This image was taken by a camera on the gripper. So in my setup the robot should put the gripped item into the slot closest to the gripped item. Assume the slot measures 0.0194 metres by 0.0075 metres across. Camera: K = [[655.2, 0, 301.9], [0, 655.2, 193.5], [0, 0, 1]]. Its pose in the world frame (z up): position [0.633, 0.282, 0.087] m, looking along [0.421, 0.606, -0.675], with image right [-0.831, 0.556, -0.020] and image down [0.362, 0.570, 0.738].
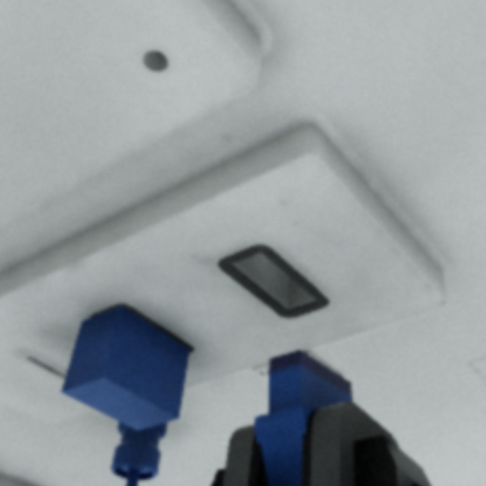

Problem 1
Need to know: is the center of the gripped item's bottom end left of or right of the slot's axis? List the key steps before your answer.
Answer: Leading end at [312, 371], slot at [275, 284]
Gap along the axis ≈ 16.1 mm
Pushed straight in, it lands at [312, 296]
Its miss has a component of 37.6 px right
Scale that way ≈ 5.14 px/mm
Offset = 37.6 / 5.14 = 7.3 mm
So: Right
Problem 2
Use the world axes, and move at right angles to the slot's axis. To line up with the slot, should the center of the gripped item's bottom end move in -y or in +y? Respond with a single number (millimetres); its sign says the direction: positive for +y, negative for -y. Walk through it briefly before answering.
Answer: Move right ≈ -7.3 mm, along [-0.82, 0.58, 0.00]
Move away from the camera ≈ -3.7 mm, along [0.58, 0.82, 0.00]
y: -7.3 × 0.58 + -3.7 × 0.82 = -7.3 mm
So: -7.3
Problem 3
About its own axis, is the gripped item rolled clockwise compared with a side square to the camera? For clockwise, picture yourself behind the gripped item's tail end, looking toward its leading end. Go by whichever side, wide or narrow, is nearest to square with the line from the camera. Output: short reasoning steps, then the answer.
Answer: Across its leading end, its midline runs from [297, 375] to [327, 367]
Square to the camera, that would run from [294, 371] to [329, 370]
So it's rolled about 32° counterclockwise
So: No
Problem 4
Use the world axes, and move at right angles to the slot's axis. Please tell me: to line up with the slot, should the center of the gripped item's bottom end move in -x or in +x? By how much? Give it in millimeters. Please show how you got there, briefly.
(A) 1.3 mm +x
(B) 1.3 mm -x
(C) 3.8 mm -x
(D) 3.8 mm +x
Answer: Move right ≈ -7.3 mm, along [-0.82, 0.58, 0.00]
Move away from the camera ≈ -3.7 mm, along [0.58, 0.82, 0.00]
x: -7.3 × -0.82 + -3.7 × 0.58 = 3.8 mm
So: D
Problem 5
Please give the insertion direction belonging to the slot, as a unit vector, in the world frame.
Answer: [0.00, 0.00, -1.00]
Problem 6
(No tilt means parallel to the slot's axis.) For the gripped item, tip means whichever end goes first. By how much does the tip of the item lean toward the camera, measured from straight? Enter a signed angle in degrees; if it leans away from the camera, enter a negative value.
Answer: 5°
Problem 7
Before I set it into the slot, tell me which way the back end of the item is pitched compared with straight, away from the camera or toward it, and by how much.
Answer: Away from the camera by 5°
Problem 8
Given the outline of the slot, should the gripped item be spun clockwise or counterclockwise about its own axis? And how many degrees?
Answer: Counterclockwise, 1°
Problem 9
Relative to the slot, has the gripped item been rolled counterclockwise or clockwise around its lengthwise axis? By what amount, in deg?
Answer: Clockwise, 1°
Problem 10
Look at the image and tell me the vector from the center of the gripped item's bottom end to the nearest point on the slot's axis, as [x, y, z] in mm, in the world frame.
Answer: [3.8, -7.2, 0.0]
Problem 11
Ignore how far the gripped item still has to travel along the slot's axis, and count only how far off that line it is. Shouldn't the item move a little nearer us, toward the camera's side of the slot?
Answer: Yes
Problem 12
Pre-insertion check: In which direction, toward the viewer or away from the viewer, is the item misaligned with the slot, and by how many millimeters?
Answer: Away from the viewer, 3.7 mm
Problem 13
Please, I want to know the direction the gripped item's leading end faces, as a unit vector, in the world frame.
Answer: [-0.02, -0.09, -1.00]
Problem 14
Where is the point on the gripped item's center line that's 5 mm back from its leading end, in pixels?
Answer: [312, 398]
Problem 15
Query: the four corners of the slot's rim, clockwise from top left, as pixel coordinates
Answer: [229, 264], [261, 251], [319, 302], [288, 312]
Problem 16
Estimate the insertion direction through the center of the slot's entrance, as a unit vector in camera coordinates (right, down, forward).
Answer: [0.02, -0.74, 0.67]
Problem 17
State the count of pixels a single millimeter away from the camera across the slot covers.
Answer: 3.0
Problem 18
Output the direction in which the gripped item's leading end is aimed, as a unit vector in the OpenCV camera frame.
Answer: [-0.01, -0.79, 0.61]
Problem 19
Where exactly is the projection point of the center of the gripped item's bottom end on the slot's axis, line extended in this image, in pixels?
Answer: [271, 359]
